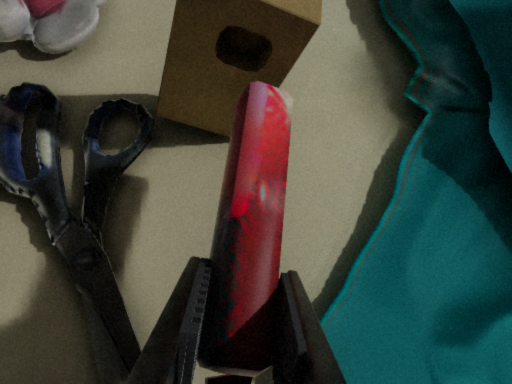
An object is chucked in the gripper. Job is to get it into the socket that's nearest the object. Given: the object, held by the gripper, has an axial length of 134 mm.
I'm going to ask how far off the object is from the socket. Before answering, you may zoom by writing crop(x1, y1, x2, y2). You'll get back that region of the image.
crop(110, 0, 410, 300)
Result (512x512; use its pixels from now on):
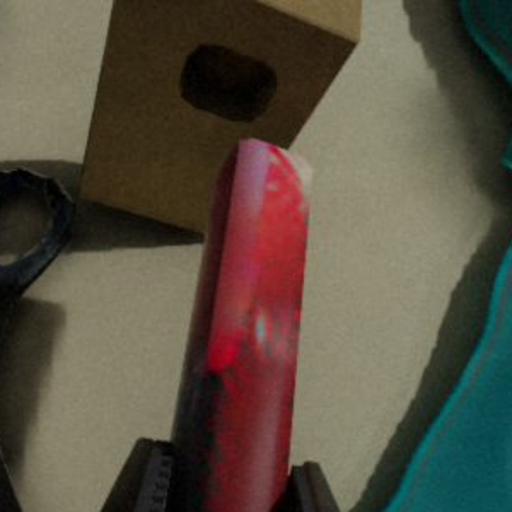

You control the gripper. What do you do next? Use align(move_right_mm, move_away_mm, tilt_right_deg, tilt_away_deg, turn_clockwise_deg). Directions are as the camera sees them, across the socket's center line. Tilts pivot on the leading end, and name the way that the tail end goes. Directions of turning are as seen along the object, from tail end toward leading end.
align(-12.0, -5.2, 0, 1, 0)

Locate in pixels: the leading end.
(265,163)

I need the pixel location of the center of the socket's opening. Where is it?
(227,86)

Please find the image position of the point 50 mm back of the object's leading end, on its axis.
(242,349)

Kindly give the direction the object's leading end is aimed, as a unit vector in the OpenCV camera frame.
[0.11, -0.89, 0.44]

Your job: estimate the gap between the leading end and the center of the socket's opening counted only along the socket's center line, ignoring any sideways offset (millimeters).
17.5 mm

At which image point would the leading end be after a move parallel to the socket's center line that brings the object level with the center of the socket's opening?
(272,109)

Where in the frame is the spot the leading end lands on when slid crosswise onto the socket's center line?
(218,140)
